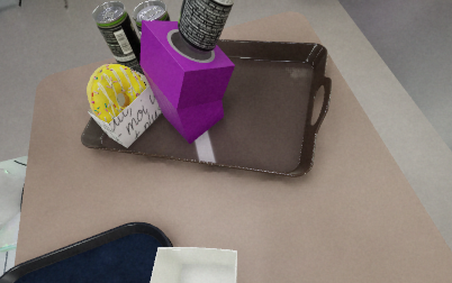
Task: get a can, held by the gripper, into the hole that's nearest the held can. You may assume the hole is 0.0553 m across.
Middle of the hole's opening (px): (191, 45)
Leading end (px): (195, 41)
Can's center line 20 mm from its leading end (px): (200, 25)
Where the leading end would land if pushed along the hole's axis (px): (194, 46)
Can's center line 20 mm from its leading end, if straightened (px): (199, 24)
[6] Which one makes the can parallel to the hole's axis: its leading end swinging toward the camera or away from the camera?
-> Toward
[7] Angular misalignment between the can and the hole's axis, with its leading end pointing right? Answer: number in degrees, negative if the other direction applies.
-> -5.0
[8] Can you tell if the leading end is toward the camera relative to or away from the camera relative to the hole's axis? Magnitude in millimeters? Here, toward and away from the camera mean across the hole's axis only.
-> Unclear from this view: somewhere between 3 mm toward and 9 mm away. A closer look or another angle would help.
